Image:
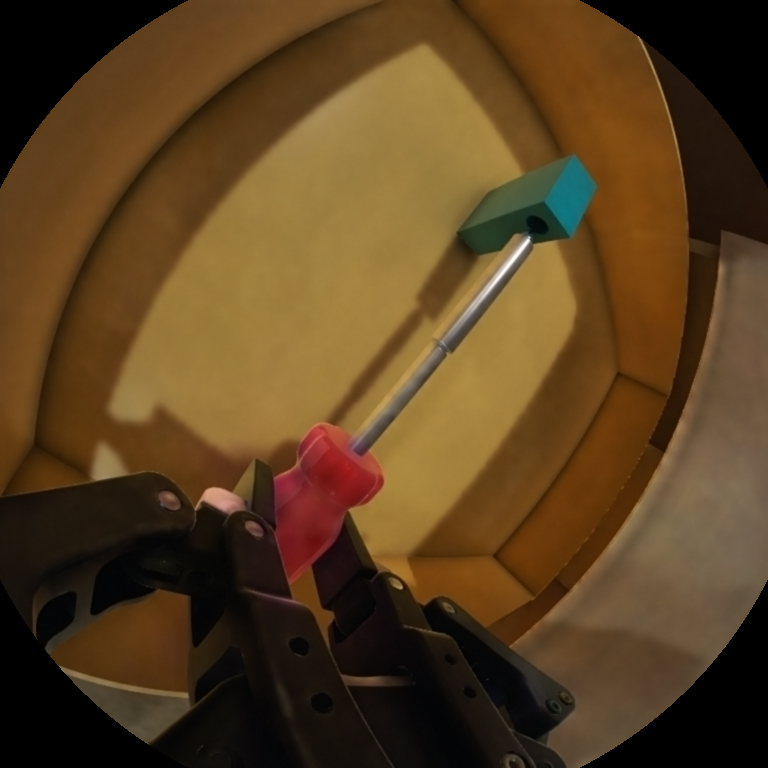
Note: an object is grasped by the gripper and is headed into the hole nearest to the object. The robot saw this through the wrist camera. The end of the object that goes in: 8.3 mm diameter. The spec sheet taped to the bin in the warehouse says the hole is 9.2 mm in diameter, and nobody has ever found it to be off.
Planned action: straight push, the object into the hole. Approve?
No. Tilt the object's back end 4° right, pivoting on its leading end. Then push it straight in.
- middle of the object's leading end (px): x=532, y=230
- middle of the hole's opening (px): x=537, y=225
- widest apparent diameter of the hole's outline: 26 px
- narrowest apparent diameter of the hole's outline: 15 px
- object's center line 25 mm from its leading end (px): x=496, y=276
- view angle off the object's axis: 51°
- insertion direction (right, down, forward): [0.58, -0.81, -0.04]
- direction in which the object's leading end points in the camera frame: [0.64, -0.77, -0.04]
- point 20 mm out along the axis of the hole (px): x=513, y=262
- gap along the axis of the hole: 3.4 mm
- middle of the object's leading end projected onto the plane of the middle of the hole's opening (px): x=536, y=224
